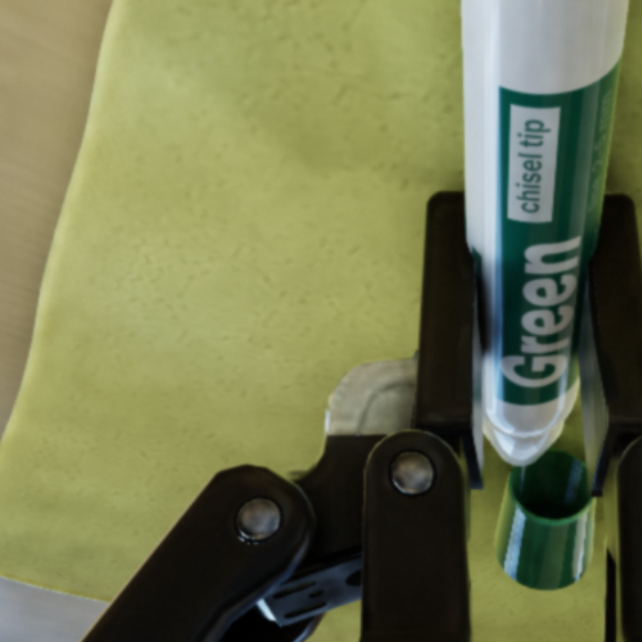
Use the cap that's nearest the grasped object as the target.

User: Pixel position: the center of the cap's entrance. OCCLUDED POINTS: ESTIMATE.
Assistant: (551, 484)
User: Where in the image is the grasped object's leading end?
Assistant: (520, 446)
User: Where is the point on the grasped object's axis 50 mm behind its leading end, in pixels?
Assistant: (529, 267)
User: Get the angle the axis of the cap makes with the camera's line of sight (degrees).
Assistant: 33 deg
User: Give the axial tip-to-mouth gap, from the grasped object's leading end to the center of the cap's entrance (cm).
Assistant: 0.85 cm
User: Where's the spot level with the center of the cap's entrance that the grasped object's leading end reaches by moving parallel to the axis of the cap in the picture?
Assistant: (517, 472)
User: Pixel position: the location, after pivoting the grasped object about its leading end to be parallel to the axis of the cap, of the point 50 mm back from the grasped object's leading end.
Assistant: (538, 247)
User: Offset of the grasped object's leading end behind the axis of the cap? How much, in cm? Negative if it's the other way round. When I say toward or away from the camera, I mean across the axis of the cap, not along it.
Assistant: 0.15
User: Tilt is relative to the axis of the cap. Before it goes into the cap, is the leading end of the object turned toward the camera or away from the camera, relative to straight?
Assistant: away
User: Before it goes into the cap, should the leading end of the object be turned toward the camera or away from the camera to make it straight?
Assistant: toward
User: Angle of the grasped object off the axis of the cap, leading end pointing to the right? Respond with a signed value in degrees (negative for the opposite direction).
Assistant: 1
